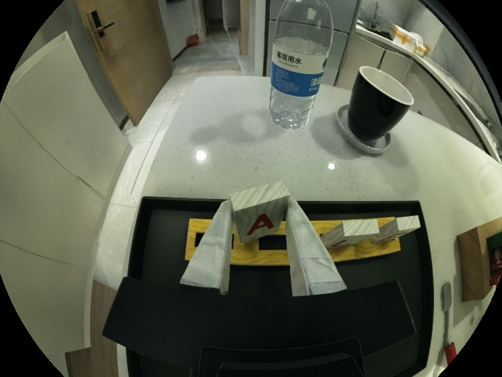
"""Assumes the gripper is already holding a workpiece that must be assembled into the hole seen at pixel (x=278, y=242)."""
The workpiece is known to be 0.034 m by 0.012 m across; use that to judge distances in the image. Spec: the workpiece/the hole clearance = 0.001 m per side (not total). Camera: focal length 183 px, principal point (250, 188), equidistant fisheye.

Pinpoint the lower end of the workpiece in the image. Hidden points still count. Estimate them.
(257, 231)
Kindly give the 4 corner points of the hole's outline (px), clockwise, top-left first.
(258, 234), (297, 234), (298, 249), (258, 250)
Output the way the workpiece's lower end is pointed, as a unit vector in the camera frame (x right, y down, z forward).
[0.00, 0.58, 0.81]
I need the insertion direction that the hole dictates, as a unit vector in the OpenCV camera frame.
[0.00, 0.46, 0.89]
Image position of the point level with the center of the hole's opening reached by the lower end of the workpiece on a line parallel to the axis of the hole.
(256, 234)
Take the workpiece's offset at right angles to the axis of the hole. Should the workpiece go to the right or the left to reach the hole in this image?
The right
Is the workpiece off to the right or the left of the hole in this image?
The left
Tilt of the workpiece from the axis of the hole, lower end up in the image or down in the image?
Down
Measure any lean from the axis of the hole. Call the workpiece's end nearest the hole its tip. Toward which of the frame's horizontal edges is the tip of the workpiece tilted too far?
Toward the bottom edge
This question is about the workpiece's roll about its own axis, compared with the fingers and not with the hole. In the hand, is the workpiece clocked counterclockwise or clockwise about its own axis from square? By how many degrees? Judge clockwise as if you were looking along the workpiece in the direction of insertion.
20 deg counterclockwise
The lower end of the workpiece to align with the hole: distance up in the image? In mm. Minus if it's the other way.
-7.3
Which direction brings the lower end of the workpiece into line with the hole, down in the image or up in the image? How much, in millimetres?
7.3 mm down
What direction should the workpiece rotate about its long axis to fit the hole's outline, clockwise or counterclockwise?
Clockwise
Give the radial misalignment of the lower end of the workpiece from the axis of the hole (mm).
20.9
